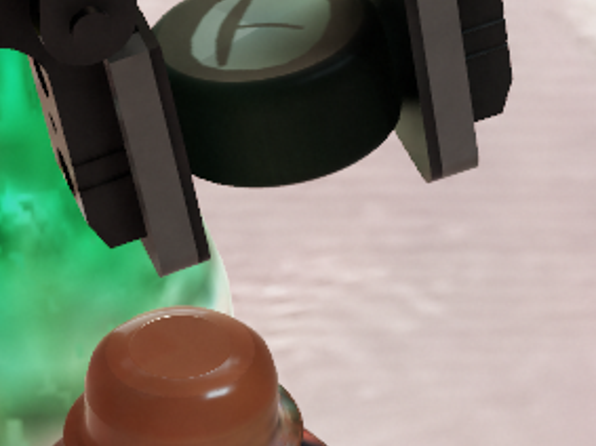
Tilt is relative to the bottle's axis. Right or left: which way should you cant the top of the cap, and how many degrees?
Right, 10 degrees

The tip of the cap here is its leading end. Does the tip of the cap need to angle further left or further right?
Further left

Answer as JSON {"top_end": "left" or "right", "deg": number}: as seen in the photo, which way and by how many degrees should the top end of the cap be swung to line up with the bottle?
{"top_end": "right", "deg": 10}

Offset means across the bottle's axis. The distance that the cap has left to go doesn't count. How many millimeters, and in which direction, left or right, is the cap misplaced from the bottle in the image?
14.6 mm, right

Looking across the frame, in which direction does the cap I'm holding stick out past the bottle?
To the right.

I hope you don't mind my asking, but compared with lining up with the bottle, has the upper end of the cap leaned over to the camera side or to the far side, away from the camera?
Far side

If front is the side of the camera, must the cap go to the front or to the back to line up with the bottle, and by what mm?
To the back, 2.5 mm.
